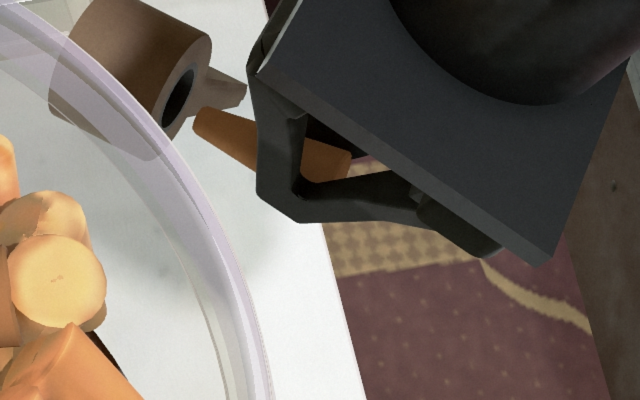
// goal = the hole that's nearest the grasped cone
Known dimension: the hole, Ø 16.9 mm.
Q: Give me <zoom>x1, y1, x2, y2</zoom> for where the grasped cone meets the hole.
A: <zoom>60, 0, 330, 270</zoom>
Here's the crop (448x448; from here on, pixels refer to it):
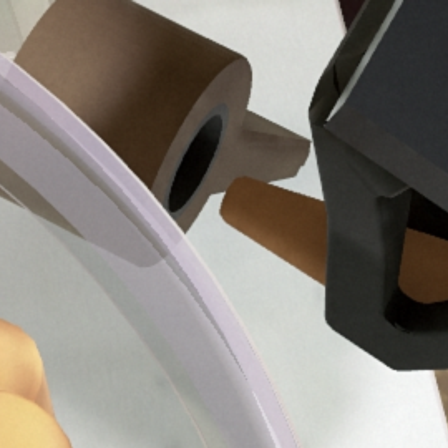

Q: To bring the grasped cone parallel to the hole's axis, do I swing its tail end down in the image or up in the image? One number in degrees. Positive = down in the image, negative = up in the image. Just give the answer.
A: 1

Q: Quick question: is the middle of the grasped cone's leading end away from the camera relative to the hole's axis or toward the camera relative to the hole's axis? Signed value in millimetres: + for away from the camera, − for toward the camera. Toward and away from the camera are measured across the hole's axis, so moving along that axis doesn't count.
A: -7

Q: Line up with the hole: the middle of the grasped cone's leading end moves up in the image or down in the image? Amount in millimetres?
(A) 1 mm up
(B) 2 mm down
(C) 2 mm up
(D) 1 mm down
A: C

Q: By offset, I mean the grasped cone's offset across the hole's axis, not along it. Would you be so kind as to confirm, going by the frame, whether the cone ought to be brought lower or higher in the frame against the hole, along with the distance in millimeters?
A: Higher, 2 mm
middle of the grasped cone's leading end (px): (228, 195)
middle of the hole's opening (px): (195, 163)
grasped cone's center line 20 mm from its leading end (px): (343, 250)
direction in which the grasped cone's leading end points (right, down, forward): [-0.89, -0.42, 0.17]
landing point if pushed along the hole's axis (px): (179, 171)
